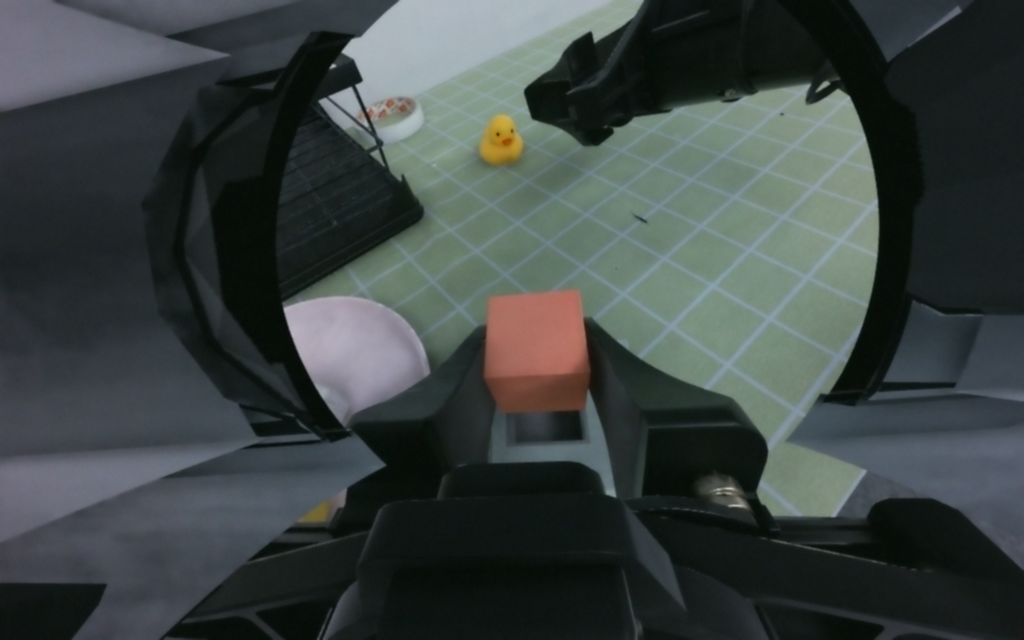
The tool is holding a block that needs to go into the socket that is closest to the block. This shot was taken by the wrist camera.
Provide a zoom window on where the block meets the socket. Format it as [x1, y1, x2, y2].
[470, 300, 670, 500]
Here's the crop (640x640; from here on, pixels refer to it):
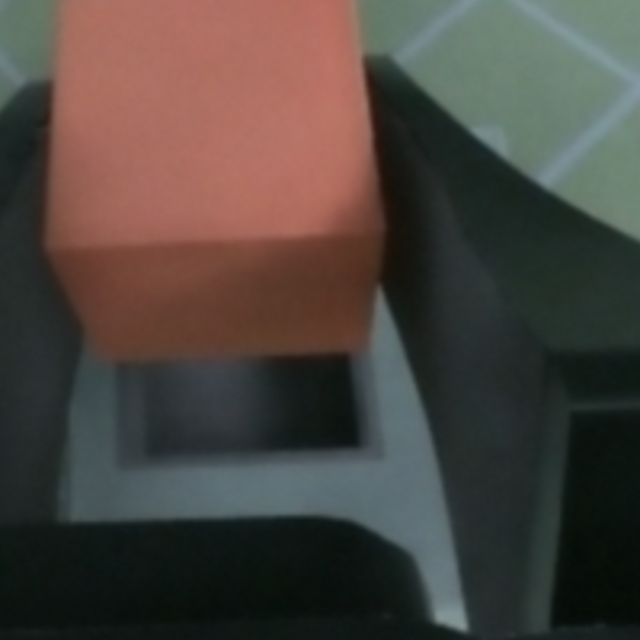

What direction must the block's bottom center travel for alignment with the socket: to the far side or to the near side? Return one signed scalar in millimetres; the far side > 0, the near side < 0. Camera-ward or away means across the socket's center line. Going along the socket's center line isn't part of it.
-5.0

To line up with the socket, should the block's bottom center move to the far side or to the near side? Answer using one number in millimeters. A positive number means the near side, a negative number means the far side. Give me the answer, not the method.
+5.0

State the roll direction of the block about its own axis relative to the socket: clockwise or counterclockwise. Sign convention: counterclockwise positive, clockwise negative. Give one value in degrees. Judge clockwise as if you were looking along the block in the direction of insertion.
-1

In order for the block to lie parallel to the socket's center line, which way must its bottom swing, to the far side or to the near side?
Far side

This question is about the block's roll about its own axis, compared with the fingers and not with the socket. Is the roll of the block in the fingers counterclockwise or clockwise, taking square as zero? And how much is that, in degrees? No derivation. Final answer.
0°

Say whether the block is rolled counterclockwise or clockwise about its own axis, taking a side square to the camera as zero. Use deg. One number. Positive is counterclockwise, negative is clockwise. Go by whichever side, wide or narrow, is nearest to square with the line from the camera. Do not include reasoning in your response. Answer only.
-5
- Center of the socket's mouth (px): (240, 335)
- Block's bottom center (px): (226, 234)
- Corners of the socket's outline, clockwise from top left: (127, 237), (343, 223), (371, 448), (127, 457)
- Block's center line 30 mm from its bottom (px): (209, 119)
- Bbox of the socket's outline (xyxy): [127, 223, 371, 457]
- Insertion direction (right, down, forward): [0.14, 0.54, 0.83]
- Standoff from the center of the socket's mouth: 27.6 mm
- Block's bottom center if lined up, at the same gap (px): (229, 268)
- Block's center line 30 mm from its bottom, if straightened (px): (209, 127)
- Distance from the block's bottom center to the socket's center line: 5.0 mm
